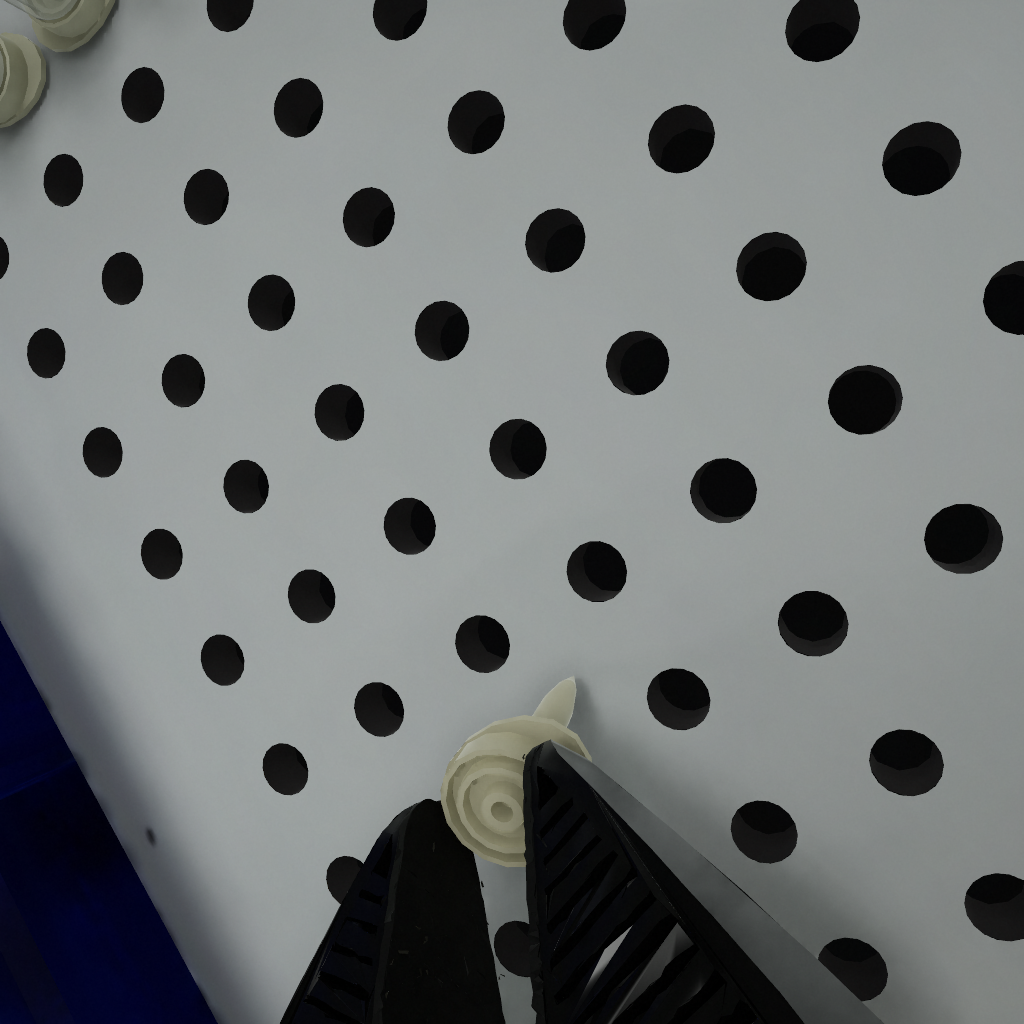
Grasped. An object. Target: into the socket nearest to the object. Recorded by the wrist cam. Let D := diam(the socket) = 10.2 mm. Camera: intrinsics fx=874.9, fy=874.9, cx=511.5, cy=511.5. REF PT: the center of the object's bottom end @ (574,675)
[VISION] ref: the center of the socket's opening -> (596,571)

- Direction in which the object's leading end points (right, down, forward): [0.30, -0.27, 0.92]
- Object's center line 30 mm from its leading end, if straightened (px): (515,732)
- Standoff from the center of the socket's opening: 3 mm

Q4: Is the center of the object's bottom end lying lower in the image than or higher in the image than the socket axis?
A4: Lower

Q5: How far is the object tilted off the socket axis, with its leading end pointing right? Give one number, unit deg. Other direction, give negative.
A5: -1.4

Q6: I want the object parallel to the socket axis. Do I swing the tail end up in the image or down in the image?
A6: Up

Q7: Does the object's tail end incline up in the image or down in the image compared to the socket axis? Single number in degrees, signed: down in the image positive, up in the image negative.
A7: 11.2
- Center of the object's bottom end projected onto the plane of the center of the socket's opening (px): (578,671)
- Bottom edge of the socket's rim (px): (596,602)
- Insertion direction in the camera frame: [0.33, -0.08, 0.94]
